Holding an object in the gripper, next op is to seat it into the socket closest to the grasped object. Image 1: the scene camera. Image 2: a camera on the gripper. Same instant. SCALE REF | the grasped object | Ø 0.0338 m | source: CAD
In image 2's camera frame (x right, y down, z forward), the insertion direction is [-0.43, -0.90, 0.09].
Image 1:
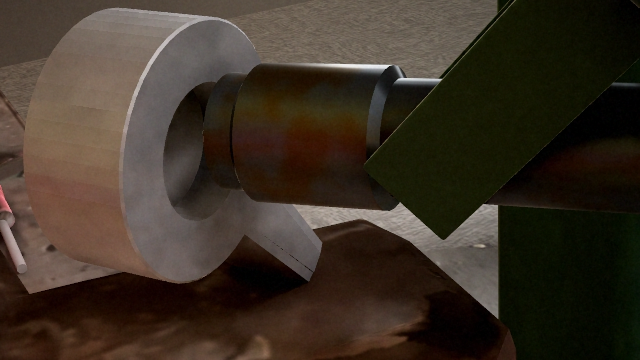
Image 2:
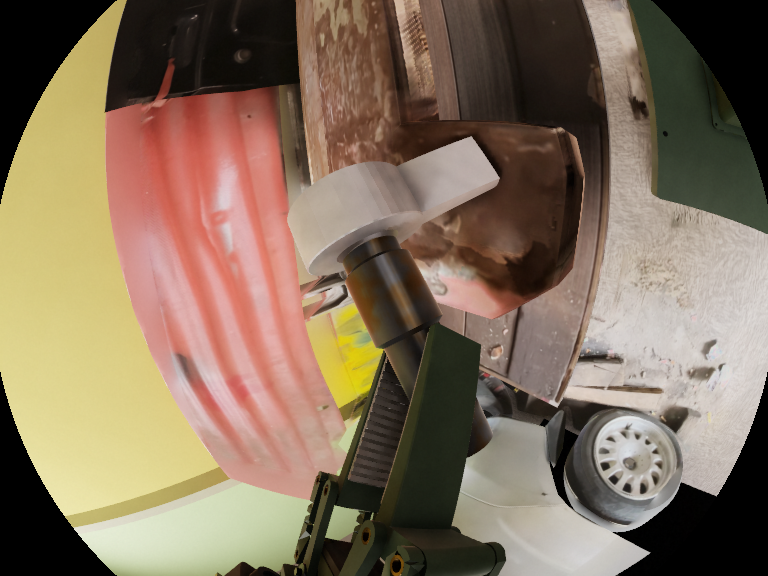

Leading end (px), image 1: (224, 130)
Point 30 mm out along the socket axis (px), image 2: (393, 300)
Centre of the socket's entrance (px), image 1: (204, 151)
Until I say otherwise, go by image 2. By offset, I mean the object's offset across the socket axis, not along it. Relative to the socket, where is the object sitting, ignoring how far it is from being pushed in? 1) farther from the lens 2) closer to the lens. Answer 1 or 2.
2
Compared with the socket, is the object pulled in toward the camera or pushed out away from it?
Pulled in
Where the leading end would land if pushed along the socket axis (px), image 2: (365, 244)
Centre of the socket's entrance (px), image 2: (367, 246)
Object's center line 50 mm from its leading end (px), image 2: (415, 343)
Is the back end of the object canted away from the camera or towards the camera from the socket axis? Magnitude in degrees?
Towards, 6.8°
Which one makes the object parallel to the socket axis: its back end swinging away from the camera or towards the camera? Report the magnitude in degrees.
Away, 6.8°
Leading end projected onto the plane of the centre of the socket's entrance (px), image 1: (214, 129)
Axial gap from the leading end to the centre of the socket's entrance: 2.8 mm
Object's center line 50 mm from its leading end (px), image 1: (416, 139)
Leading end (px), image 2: (368, 249)
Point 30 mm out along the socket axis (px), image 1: (311, 169)
